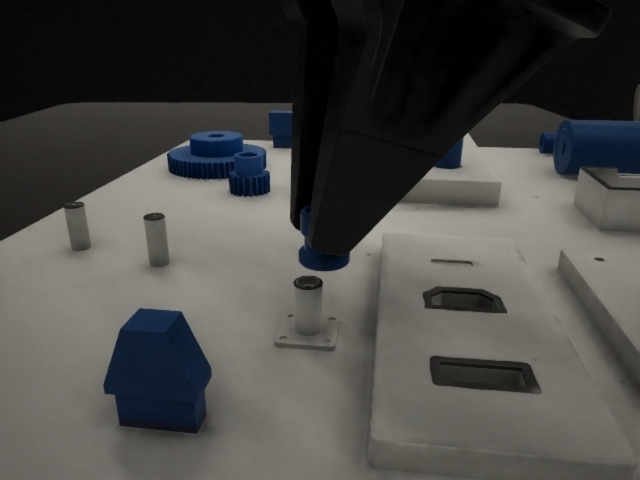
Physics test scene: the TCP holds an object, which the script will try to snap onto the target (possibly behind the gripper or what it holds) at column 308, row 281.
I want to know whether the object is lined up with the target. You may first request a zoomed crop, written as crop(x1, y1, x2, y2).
crop(270, 200, 380, 310)
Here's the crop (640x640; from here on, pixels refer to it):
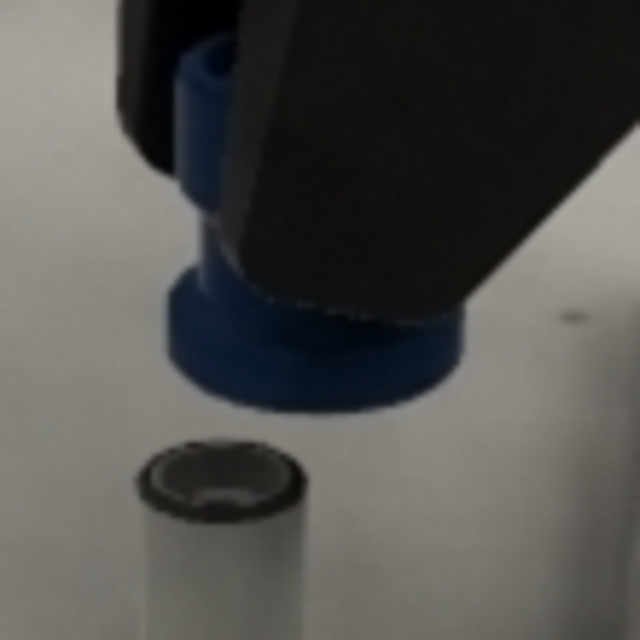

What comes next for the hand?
Move the object 0.45 cm left and 0.15 cm to the near side. Then slide it straight on.
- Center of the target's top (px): x=221, y=474
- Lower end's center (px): x=314, y=356
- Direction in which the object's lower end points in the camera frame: [-0.01, 0.93, 0.37]
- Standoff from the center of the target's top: 0.56 cm
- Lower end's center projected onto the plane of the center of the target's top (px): x=314, y=460
